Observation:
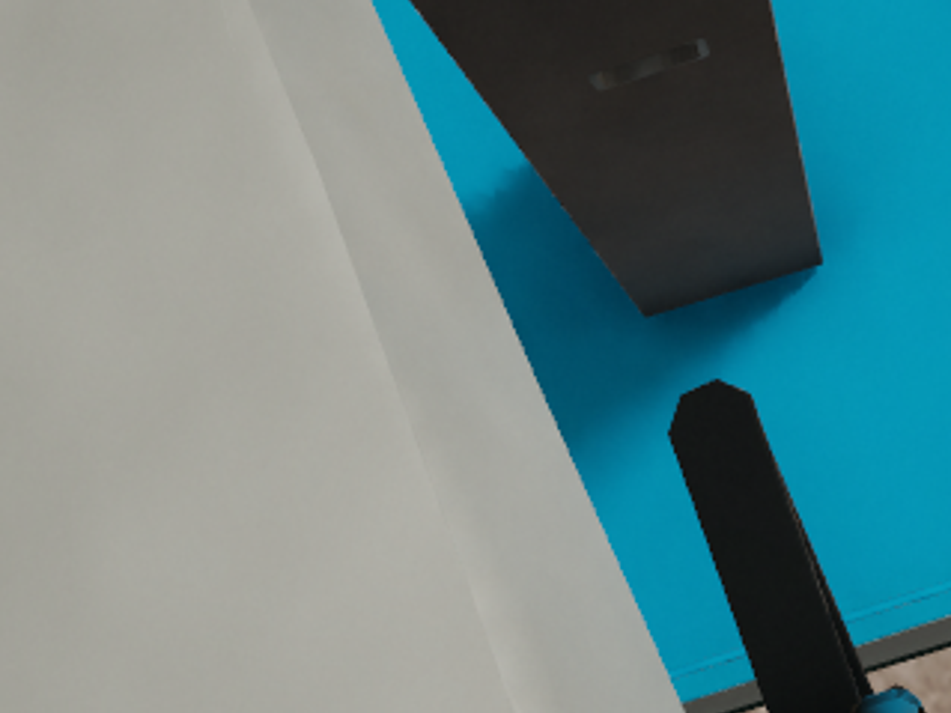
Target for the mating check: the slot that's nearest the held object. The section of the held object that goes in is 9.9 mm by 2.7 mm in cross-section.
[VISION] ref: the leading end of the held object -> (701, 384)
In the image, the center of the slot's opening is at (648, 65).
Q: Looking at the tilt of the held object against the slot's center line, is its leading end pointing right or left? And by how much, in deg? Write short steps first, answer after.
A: Leading end at (701, 384)
30 mm back along its center line: (813, 675)
If it were straight, that would be at (783, 686)
The difference has a component of 32.0 px right
At about 10.65 px/mm, that's 32.0 / 10.65 = 3.0 mm
Its tail end leans asin(3.0 / 30) = 6° that way, so its leading end points left
So: 6° left
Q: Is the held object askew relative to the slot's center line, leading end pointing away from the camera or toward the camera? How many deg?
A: 6° toward
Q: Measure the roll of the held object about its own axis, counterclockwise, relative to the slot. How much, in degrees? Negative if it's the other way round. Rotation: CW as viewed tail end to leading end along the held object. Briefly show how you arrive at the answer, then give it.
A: Across its leading end, its midline runs from (673, 396) to (729, 371)
Matched to the slot, that would run from (671, 396) to (731, 372)
So it's rolled about 16° counterclockwise
So: 16
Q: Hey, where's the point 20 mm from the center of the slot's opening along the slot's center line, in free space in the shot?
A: (697, 239)
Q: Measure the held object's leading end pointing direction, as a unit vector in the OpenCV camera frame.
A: [-0.35, -0.93, 0.15]
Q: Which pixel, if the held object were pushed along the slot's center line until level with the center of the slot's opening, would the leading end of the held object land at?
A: (618, 75)
